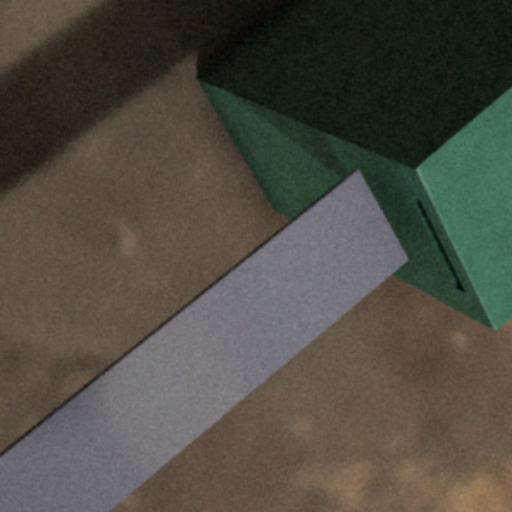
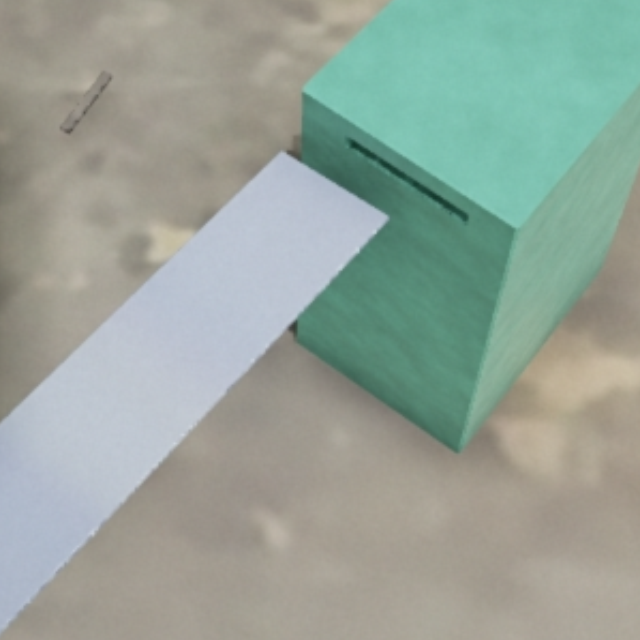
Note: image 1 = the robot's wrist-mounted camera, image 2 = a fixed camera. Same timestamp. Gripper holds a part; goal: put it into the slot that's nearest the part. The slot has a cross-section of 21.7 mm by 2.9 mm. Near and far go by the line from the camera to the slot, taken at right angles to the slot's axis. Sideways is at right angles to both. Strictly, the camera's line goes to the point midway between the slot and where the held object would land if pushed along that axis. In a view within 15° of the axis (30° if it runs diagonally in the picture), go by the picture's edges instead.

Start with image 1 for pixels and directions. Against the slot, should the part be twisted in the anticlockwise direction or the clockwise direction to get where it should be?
clockwise

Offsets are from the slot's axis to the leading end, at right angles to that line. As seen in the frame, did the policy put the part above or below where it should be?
Above
